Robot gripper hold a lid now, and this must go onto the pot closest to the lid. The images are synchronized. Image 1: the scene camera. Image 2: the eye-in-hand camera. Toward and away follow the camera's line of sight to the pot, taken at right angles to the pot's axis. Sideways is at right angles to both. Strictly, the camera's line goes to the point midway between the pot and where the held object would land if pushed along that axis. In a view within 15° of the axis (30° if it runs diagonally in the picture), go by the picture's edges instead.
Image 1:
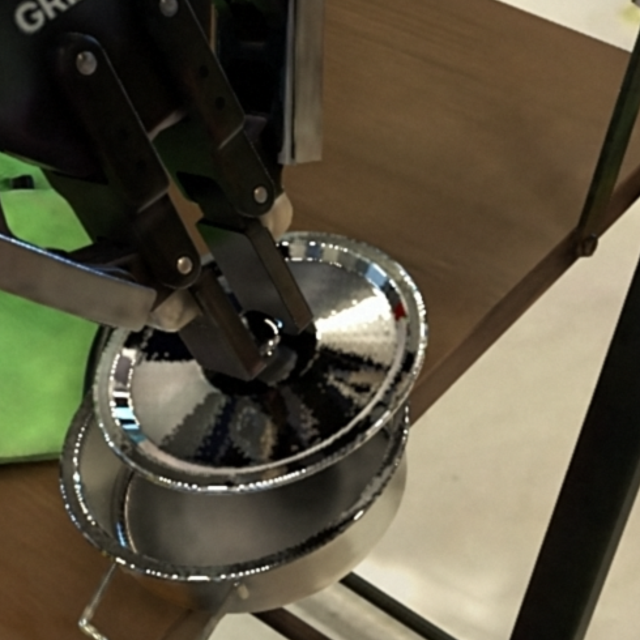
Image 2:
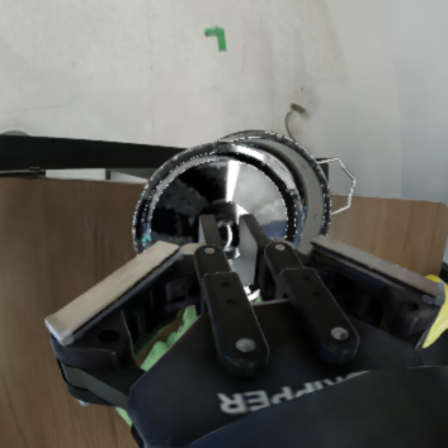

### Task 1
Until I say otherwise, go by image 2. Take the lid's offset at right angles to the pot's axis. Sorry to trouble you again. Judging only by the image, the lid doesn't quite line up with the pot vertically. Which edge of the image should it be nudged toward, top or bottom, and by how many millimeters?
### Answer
Top, 7.2 mm
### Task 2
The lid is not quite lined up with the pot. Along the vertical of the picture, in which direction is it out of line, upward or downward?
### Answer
Downward
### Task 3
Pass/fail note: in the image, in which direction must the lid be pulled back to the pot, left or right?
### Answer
Right
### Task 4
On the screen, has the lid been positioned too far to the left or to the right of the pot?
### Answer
It has been positioned too far to the left.
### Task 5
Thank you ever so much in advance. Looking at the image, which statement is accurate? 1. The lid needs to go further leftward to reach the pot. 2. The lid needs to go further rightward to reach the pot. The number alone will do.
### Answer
2
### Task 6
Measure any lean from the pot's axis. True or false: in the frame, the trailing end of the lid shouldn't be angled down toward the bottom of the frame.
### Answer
True
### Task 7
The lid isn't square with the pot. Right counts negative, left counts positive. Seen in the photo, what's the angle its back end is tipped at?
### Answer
-3.0°
